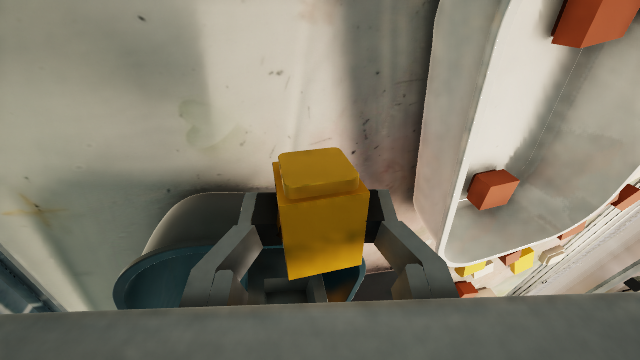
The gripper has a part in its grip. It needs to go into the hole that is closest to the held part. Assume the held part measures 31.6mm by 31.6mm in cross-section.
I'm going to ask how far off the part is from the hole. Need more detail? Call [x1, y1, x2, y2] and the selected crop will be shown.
[160, 80, 440, 360]
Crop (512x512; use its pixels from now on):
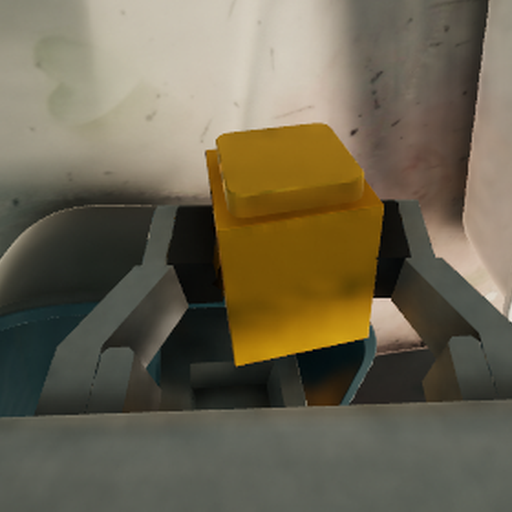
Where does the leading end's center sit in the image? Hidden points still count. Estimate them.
x=288, y=300
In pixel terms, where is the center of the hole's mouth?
x=238, y=403
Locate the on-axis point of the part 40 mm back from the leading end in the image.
x=285, y=166
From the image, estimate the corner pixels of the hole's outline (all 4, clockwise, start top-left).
x=190, y=363, x=275, y=358, x=292, y=448, x=192, y=460
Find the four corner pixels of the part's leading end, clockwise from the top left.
x=220, y=270, x=328, y=251, x=368, y=337, x=234, y=366
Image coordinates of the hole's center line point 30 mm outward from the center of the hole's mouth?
x=254, y=354
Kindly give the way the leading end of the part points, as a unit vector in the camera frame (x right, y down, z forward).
[0.01, 0.85, 0.53]
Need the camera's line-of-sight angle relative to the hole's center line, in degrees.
28.7°
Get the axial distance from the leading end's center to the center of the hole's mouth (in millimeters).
64.3 mm
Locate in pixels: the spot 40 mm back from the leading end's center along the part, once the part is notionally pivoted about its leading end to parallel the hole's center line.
x=332, y=176
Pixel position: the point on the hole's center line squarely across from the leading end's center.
x=278, y=281
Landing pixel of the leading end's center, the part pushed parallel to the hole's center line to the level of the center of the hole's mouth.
x=244, y=422
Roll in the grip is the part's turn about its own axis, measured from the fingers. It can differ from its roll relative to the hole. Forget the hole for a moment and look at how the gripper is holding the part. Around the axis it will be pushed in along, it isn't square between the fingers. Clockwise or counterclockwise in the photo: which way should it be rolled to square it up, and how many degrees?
clockwise, 12.0 degrees
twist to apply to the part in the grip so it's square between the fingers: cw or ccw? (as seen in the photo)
cw
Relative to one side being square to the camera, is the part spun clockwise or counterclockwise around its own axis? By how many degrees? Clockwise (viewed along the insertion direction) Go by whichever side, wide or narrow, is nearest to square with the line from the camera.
counterclockwise, 12.1°
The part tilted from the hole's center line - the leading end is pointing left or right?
right
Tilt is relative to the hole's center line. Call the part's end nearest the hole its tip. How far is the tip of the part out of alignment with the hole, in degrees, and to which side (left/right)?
14.5 degrees, right
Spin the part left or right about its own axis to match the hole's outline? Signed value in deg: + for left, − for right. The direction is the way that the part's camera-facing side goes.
+1.3
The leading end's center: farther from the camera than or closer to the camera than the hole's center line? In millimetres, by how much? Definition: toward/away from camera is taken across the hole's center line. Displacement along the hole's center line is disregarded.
closer, 5.4 mm
